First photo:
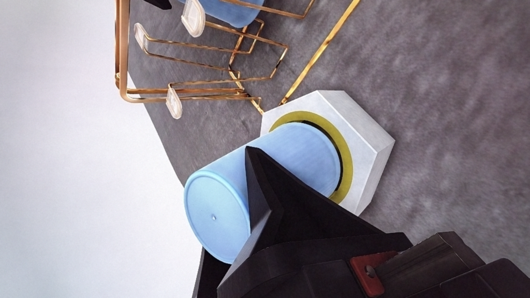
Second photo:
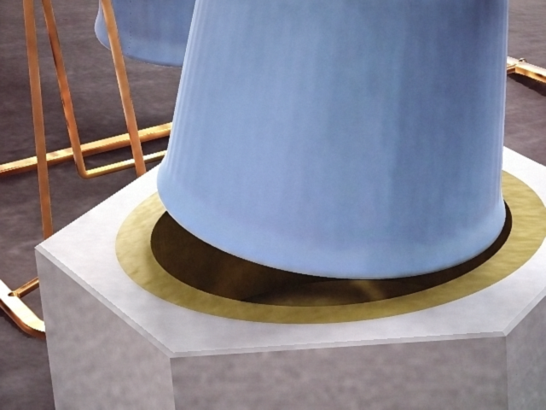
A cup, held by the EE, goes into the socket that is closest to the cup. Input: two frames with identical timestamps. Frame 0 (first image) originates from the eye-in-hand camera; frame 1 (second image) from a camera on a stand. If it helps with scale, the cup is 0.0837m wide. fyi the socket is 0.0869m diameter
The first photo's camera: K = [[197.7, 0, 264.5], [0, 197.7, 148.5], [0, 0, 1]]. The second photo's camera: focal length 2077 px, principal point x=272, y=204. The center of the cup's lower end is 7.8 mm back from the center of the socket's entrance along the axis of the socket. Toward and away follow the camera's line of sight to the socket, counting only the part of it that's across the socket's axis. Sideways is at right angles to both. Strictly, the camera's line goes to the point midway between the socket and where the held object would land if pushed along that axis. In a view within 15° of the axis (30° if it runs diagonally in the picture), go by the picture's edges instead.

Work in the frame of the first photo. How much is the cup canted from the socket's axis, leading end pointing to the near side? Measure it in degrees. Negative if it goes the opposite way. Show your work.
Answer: If it were straight, the cup would be seen about 39° from end-on
It's seen about 31° from end-on
Its back end leans 39 - 31 = 8° to the near side, so its leading end points to the far side
Answer: -8
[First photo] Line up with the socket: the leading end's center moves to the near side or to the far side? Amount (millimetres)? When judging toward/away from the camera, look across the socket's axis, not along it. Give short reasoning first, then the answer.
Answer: The first photo: leading end at x=296, y=164, socket at x=300, y=162
The second photo: leading end at x=330, y=196, socket at x=330, y=225
Let g be the gap along the axis, d the offset away from the first photo's camera, and s the offset downward in the first photo
s ≈ 0.1 mm
In the first photo it looks 4.4 mm out along the axis: 0.62 g + 0.79 d = 4.4
In the second photo it looks 7.1 mm out along the axis: 0.91 g - 0.09 d - 0.4 s = 7.1
Solving: g = 7.8 mm, d = -0.5 mm
Answer: Far side, 0.5 mm
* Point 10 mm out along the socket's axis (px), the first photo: x=295, y=165
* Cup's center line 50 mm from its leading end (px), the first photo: x=269, y=182
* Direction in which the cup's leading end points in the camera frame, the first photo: [0.56, -0.22, 0.80]
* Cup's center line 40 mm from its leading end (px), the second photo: x=348, y=40
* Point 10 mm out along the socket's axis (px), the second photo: x=327, y=187
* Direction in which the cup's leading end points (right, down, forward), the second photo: [-0.09, 0.89, 0.44]
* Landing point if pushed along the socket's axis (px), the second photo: x=332, y=225
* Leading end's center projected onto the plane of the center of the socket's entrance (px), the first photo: x=301, y=162
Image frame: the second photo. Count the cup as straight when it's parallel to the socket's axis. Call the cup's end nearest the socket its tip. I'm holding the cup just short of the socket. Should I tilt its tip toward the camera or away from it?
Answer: Toward the camera.
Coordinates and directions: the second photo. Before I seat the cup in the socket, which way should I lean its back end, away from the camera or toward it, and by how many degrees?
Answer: Away from the camera, by 3 degrees.
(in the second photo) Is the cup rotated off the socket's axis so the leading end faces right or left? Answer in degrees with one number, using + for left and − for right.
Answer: 10
